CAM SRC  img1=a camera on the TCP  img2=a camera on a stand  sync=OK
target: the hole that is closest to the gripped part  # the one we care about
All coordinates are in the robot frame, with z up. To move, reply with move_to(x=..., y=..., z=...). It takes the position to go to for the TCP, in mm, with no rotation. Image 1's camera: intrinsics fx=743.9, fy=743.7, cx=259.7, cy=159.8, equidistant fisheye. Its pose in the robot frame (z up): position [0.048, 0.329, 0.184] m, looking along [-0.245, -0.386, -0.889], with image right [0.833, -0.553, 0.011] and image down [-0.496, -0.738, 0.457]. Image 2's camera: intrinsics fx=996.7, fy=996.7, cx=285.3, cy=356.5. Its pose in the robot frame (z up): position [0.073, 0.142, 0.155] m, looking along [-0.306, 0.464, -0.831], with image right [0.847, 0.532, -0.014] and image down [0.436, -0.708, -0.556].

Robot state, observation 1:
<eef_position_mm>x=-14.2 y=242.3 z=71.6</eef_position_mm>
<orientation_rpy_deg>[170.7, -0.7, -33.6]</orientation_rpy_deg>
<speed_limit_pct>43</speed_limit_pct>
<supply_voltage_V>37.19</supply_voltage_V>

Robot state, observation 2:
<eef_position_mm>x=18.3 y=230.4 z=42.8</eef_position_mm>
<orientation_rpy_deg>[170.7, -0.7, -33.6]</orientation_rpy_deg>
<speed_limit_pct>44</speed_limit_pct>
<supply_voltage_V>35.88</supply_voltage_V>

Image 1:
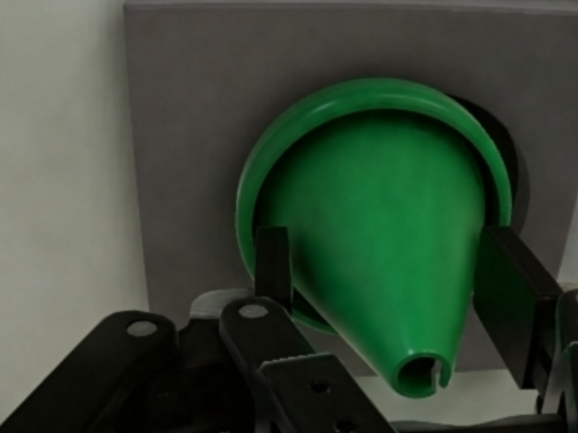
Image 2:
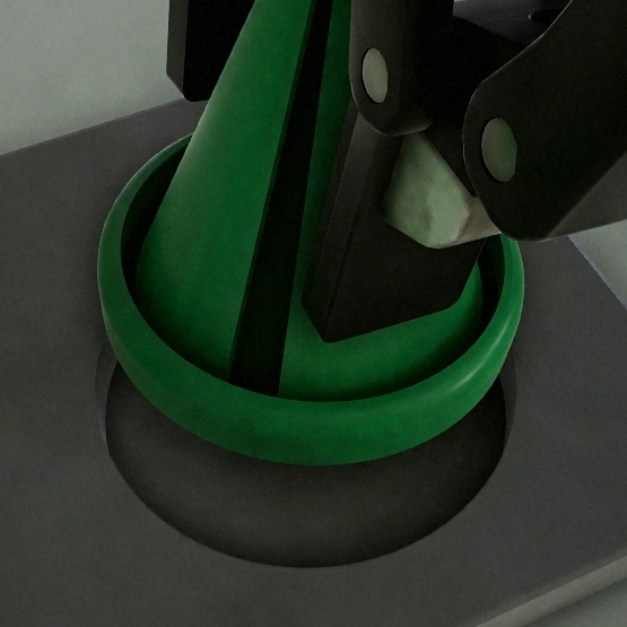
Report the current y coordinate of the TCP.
230.4

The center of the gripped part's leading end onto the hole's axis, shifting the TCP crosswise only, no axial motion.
move_to(x=24.1, y=219.8, z=42.8)

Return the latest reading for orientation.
[170.7, -0.7, -33.6]

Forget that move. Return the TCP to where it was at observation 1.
move_to(x=-14.2, y=242.3, z=71.6)
